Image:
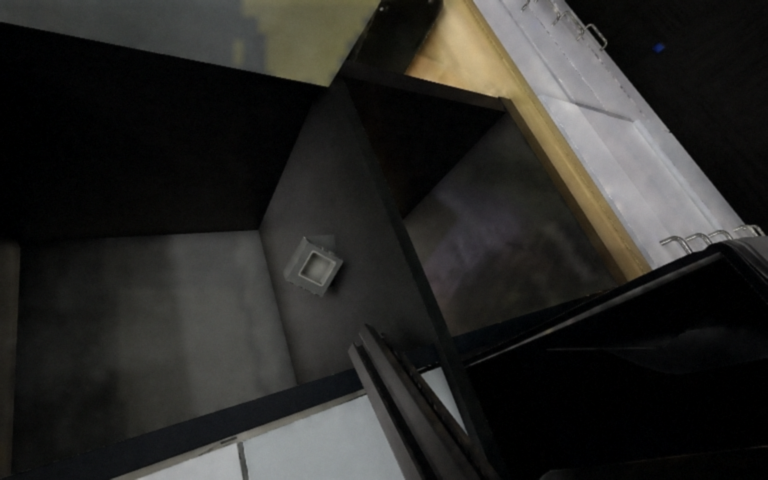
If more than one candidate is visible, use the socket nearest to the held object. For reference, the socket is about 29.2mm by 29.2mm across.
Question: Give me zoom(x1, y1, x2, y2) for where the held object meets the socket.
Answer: zoom(250, 220, 470, 440)
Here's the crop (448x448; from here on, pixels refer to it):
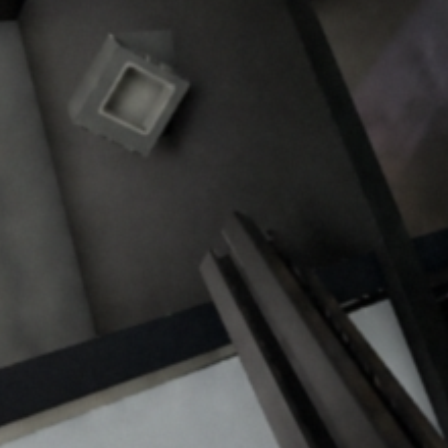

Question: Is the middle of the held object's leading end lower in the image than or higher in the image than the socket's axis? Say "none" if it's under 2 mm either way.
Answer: Lower
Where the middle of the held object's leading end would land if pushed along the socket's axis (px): (144, 119)

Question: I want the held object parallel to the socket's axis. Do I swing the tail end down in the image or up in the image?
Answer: Down

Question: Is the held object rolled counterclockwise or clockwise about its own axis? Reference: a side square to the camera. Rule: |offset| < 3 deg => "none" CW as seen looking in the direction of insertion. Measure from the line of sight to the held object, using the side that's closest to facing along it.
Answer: Counterclockwise
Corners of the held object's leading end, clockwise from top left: (233, 209), (289, 237), (254, 296), (197, 269)
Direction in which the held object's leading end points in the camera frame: [-0.29, -0.14, 0.95]
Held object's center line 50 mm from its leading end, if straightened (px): (300, 329)
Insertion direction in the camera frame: [-0.38, -0.20, 0.90]
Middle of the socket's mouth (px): (137, 99)

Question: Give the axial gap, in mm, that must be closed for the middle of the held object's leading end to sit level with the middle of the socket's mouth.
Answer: Unclear at this size: probably 156 to 199 mm. A closer look would help.

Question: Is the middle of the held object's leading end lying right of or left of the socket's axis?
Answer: Right

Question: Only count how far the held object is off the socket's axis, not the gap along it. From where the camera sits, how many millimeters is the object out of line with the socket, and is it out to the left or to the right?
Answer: 4 mm, to the right

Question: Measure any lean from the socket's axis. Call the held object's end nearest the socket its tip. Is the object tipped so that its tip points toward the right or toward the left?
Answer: Its tip points toward the right.

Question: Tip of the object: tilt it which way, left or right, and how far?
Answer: 5° to the left
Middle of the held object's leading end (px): (243, 253)
